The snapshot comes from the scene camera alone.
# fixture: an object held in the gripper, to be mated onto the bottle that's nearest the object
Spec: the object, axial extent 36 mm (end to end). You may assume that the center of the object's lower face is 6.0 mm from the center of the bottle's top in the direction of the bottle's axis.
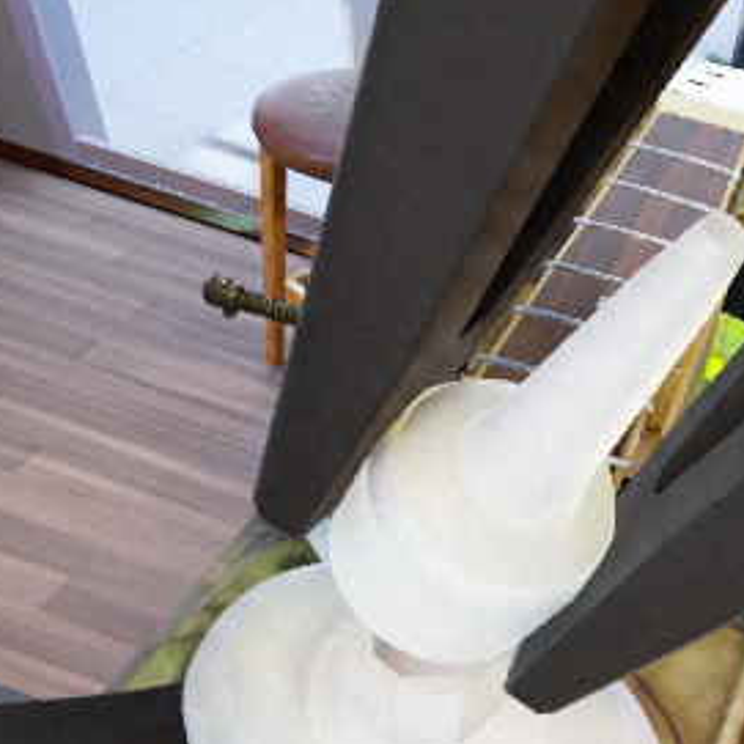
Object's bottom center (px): (449, 551)
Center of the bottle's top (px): (428, 624)
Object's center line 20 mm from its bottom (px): (572, 410)
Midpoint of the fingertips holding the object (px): (428, 580)
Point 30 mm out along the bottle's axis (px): (414, 285)
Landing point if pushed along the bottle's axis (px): (449, 600)
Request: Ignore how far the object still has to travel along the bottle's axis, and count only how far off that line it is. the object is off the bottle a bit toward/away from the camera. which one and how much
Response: away, 2.1 mm
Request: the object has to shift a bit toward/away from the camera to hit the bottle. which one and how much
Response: toward, 2.1 mm
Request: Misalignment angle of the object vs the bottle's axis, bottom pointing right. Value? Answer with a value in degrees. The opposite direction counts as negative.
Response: -19.3
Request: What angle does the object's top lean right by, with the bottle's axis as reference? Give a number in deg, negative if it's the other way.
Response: 19.3
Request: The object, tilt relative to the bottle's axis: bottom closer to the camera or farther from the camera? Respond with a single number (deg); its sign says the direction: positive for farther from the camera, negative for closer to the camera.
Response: 15.4
